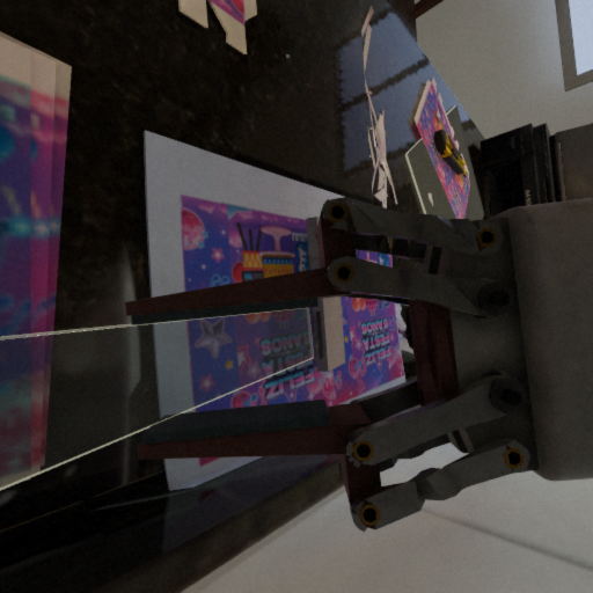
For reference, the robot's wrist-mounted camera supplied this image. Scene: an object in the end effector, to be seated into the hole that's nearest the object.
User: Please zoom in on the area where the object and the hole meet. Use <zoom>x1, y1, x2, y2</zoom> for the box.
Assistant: <zoom>160, 240, 350, 430</zoom>
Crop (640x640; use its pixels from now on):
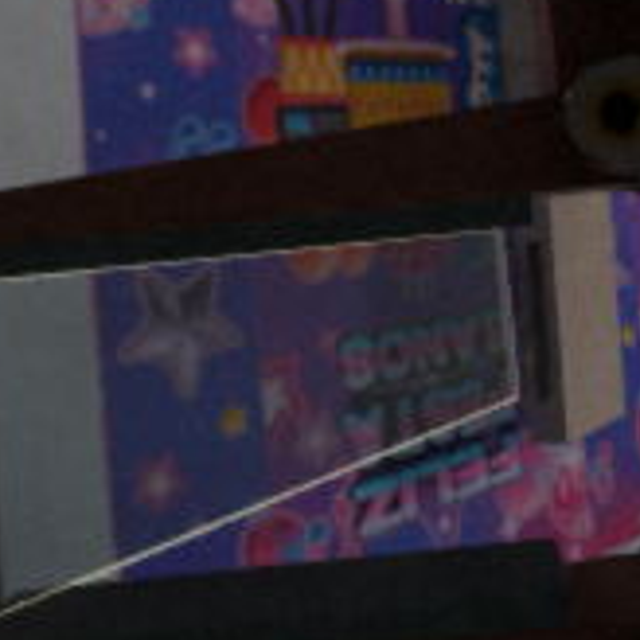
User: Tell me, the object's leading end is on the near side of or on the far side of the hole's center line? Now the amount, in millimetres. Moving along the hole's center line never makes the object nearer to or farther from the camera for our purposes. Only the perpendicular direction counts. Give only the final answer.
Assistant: 3.5 mm to the near side
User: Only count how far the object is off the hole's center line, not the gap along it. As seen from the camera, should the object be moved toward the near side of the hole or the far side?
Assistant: far
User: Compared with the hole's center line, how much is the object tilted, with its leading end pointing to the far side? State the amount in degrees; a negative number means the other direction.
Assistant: -1
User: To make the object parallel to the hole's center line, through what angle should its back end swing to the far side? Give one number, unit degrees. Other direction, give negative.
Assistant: -1
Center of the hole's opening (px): (539, 322)
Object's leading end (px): (507, 312)
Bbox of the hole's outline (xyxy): [525, 240, 551, 404]
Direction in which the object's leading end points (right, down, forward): [0.46, -0.02, 0.89]
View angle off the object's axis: 26°
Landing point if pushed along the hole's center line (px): (549, 302)
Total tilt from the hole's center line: 1°
